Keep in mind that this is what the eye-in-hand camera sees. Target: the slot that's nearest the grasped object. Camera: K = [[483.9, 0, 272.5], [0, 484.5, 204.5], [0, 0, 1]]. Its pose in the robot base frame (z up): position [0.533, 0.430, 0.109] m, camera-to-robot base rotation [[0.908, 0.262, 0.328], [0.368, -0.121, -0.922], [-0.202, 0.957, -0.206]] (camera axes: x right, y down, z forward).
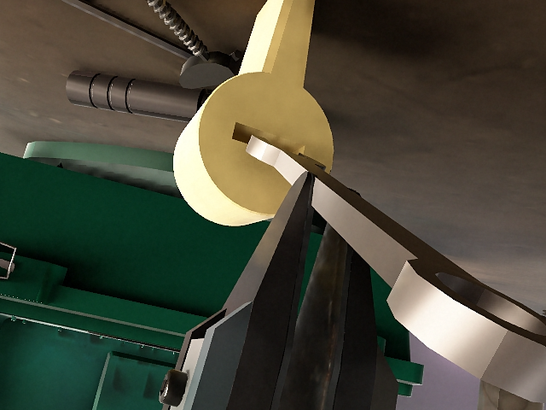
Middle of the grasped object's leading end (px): [279, 152]
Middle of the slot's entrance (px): [269, 142]
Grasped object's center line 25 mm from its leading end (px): [299, 169]
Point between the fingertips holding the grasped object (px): [329, 177]
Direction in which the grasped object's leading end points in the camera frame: [-0.18, -0.26, 0.95]
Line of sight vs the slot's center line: 26°
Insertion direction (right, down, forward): [-0.37, 0.12, 0.92]
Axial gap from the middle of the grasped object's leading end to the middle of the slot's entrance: 0.30 cm
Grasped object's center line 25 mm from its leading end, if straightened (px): [318, 129]
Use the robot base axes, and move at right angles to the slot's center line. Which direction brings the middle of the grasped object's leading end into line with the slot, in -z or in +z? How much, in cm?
0.32 cm -z
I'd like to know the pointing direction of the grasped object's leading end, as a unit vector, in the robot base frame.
[0.08, -0.91, -0.41]
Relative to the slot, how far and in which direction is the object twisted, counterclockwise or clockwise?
It's twisted 5° clockwise.
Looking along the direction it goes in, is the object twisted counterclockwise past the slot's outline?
No.
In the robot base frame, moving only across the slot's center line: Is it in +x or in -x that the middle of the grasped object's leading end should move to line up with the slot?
-x
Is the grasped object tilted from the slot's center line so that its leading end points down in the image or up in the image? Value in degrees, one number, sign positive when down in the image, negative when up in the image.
-23
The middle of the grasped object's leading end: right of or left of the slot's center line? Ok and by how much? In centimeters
0.18 cm right
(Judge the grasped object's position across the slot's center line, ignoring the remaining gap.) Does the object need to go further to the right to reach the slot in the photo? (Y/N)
N
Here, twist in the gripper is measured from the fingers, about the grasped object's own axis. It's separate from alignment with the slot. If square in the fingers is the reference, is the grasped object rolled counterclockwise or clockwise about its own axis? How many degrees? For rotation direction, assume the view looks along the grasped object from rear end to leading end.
1° counterclockwise
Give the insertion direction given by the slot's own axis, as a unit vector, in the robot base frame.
[0.00, -1.00, 0.00]
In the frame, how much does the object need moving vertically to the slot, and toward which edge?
3.7 mm, toward the top edge
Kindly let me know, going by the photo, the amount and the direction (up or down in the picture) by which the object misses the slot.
Down, 3.7 mm
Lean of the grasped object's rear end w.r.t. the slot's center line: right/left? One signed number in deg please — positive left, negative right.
10
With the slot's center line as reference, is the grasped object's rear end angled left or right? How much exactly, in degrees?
10° left
